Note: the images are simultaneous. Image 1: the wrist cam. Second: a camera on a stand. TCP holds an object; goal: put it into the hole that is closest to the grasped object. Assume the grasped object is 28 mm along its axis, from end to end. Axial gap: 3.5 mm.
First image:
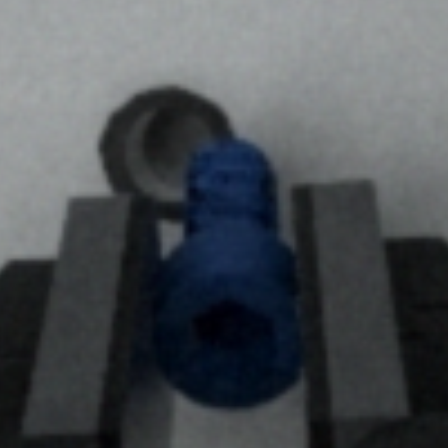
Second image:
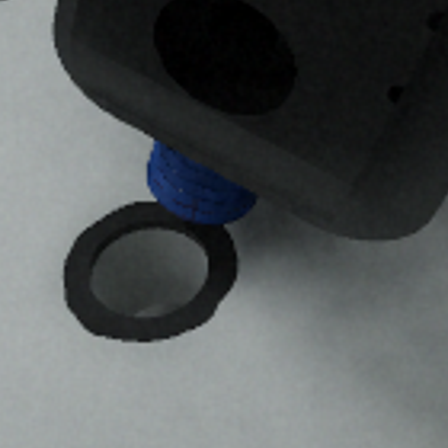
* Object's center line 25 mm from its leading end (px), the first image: (229, 320)
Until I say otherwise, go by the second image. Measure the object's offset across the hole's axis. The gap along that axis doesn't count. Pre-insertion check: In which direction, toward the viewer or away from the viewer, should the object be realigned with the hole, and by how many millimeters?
Toward the viewer, 3.7 mm
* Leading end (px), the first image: (230, 179)
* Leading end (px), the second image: (200, 182)
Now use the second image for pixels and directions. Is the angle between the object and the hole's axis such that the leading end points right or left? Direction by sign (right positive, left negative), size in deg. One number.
-20.6
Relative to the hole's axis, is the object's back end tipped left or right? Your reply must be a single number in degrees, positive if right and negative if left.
20.6
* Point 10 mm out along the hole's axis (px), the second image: (120, 173)
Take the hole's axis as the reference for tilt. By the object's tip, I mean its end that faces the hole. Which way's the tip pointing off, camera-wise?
Away from the camera.
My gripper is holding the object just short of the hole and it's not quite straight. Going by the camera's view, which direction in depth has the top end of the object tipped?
Toward the camera
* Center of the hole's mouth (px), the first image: (169, 154)
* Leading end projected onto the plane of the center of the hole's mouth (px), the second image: (207, 214)
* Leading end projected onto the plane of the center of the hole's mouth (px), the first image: (236, 175)
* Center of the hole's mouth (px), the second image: (147, 267)
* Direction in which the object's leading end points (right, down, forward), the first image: [0.03, -0.43, 0.90]
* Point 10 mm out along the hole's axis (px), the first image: (149, 165)
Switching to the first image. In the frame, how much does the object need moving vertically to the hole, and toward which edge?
1.8 mm, toward the top edge
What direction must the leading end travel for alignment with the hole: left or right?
Left
